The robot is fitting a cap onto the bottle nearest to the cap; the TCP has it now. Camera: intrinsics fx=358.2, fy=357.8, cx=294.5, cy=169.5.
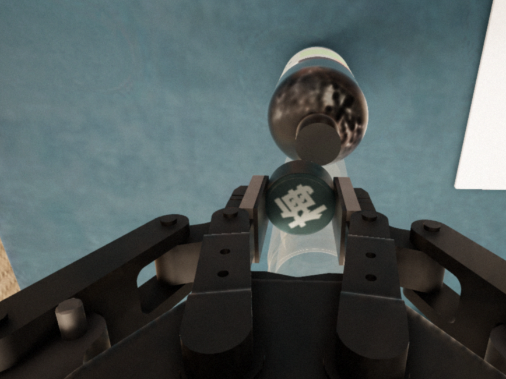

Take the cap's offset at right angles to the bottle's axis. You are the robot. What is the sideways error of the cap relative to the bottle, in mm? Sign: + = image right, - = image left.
-7.9 mm
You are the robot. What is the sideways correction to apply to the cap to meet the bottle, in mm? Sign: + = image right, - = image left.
+7.9 mm
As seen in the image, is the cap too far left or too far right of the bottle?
Too far left
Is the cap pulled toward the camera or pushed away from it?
pushed
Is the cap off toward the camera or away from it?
away
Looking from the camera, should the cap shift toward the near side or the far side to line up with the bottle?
Near side
